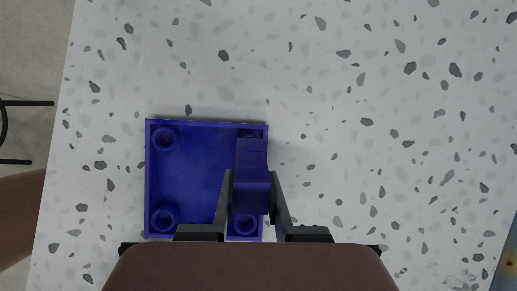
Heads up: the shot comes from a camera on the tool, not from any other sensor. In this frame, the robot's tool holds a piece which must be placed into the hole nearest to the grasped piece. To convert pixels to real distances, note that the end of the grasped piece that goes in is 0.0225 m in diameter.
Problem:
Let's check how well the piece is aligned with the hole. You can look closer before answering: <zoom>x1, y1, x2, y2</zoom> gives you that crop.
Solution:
<zoom>190, 90, 290, 190</zoom>
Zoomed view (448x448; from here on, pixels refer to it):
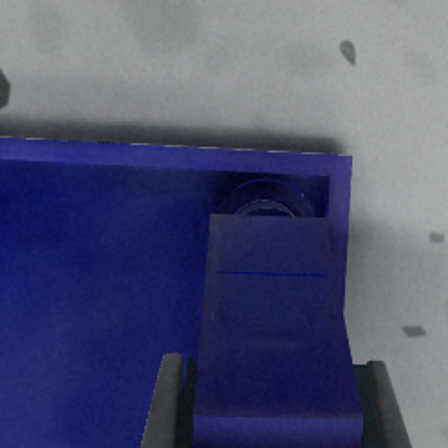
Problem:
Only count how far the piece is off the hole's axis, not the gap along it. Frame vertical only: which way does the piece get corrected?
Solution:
Toward the bottom
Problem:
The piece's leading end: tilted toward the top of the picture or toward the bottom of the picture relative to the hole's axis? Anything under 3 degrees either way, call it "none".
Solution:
Up
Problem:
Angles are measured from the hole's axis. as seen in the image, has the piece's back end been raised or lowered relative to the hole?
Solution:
it's been lowered.
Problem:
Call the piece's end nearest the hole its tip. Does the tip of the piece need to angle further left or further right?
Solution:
Further right
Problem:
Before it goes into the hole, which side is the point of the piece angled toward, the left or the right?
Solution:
It's angled toward the left.
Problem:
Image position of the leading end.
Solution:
x=263, y=232
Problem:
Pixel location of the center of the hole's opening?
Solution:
x=264, y=236
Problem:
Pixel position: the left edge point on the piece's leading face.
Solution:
x=227, y=233
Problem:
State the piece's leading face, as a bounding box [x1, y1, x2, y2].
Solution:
[227, 198, 299, 266]
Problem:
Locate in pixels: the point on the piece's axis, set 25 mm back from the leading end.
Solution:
x=265, y=267
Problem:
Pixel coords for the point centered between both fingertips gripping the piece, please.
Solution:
x=272, y=405
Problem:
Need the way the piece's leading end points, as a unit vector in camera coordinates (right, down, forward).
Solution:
[-0.05, -0.38, 0.92]
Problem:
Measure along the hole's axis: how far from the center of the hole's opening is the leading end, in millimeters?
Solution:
Unclear when looking along the axis: about 0 to 27 mm. A look from the side would settle it.
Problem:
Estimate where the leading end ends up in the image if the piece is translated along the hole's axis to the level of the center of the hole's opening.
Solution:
x=264, y=228
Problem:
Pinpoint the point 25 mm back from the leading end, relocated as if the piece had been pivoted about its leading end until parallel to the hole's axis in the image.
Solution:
x=262, y=240
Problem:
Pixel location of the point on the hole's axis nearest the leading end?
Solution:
x=264, y=240
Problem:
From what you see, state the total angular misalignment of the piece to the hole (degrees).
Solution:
17 degrees
